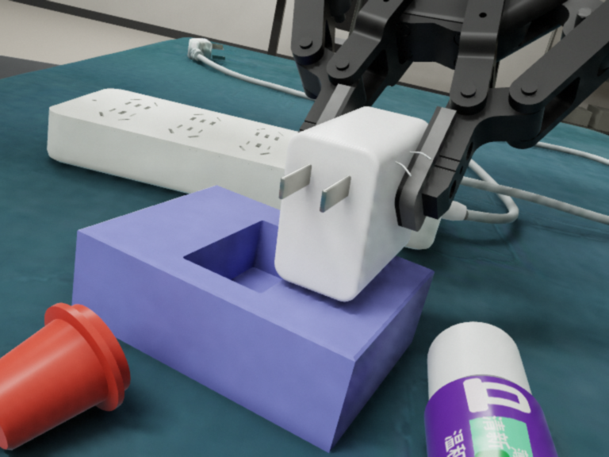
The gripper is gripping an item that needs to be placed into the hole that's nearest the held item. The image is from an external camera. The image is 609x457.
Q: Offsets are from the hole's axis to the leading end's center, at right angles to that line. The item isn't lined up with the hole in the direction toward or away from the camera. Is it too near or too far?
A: Too near
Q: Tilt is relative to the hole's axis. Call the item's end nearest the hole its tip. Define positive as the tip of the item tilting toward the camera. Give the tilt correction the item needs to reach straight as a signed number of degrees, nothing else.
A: 3
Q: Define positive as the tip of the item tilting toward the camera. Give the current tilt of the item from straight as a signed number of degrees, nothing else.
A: -3
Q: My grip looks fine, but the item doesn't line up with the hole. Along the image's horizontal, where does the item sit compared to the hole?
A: To the right of it.
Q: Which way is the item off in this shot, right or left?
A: It's off to the right.
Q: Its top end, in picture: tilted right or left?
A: left
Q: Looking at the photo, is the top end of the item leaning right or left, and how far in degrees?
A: Left, 5°
